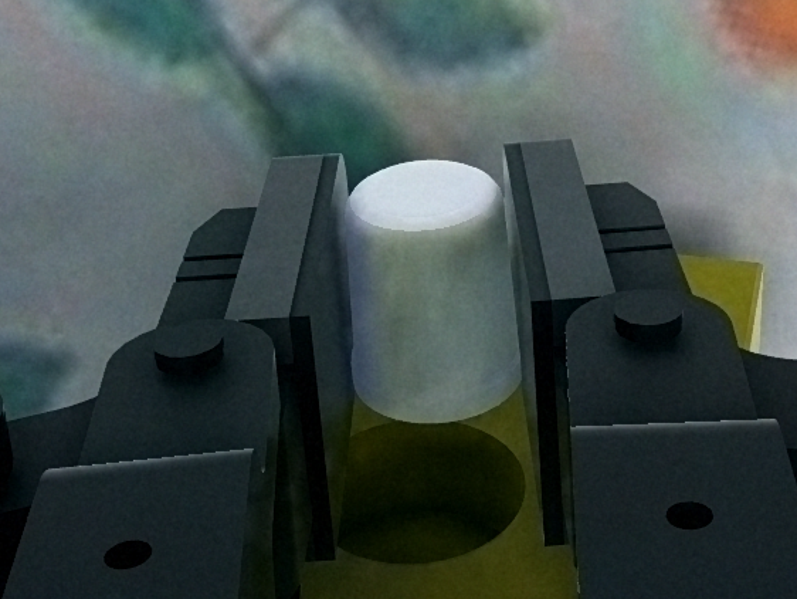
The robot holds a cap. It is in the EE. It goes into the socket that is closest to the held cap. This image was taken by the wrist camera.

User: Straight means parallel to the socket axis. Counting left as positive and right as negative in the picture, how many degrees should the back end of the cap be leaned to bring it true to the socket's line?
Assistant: -2°
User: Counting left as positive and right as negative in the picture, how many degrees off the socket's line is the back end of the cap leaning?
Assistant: 2°
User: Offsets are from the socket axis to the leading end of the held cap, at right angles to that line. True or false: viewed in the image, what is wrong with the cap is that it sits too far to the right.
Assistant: True
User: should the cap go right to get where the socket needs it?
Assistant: no
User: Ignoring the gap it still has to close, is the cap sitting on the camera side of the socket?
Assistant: No
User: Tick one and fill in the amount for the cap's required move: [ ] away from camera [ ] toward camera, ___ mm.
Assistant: Toward camera, 3.2 mm
